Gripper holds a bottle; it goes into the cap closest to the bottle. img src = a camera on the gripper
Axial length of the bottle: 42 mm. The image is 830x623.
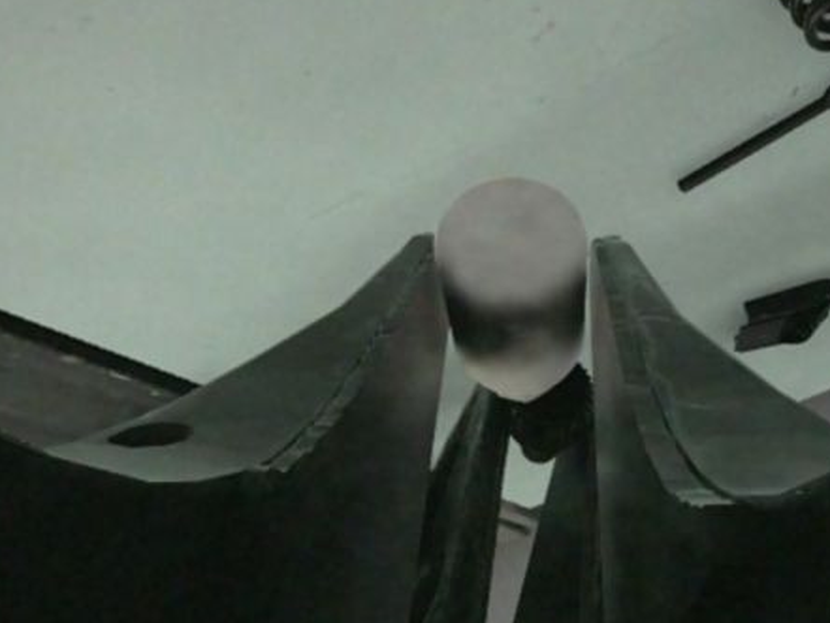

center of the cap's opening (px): (550, 387)
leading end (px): (522, 368)
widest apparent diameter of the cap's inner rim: 77 px
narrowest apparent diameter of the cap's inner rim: 66 px
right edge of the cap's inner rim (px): (588, 393)
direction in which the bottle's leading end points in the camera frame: [-0.02, 0.50, 0.87]
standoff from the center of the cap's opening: 9.4 mm
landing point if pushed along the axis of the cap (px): (518, 396)
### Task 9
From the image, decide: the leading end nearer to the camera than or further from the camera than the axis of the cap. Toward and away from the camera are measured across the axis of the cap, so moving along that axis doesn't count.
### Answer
nearer
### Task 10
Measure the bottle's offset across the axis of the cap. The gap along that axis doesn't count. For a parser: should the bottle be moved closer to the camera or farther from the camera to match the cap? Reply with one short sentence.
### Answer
It should be moved farther from the camera.
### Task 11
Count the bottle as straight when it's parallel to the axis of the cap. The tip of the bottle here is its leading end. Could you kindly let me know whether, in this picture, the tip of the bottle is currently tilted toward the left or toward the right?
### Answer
The tip is tilted toward the right.
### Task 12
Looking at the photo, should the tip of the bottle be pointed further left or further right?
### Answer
It should be pointed further left.
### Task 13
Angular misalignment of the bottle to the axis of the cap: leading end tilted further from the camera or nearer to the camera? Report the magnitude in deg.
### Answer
further, 7°
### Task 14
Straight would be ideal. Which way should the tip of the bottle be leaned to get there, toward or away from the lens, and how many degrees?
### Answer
Toward the lens, 7°
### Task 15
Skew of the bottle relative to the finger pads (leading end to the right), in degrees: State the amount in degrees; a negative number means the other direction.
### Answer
+1
